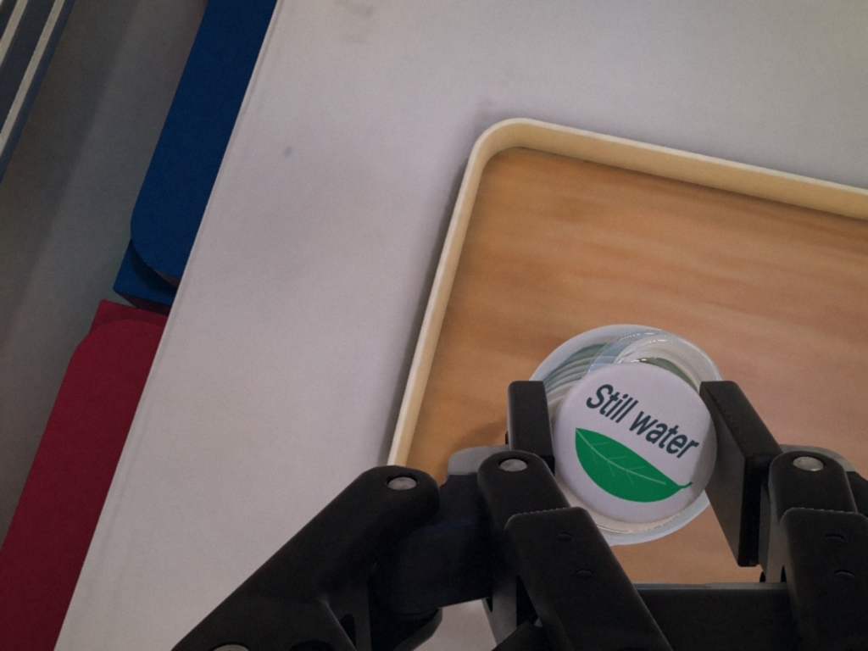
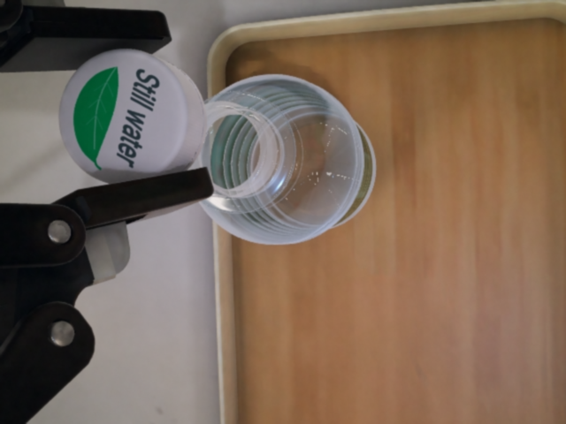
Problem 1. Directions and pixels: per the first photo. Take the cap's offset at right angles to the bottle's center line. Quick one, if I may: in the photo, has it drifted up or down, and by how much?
Down, 14.4 mm
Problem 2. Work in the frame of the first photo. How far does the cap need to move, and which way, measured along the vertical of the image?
14.4 mm toward the top
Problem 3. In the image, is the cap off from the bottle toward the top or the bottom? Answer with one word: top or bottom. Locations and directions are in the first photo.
bottom
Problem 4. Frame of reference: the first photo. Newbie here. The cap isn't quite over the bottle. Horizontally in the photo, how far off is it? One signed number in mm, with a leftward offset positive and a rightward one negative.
+10.7 mm
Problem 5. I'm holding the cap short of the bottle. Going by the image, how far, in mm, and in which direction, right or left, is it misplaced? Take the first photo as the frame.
10.7 mm, left
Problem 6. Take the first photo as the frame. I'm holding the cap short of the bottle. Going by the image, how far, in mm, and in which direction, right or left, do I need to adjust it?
10.7 mm, right
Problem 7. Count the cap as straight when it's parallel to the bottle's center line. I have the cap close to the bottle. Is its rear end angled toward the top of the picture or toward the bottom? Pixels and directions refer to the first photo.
Top
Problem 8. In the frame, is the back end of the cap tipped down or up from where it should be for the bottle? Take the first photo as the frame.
up
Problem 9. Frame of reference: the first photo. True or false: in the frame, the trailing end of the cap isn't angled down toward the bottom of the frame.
True
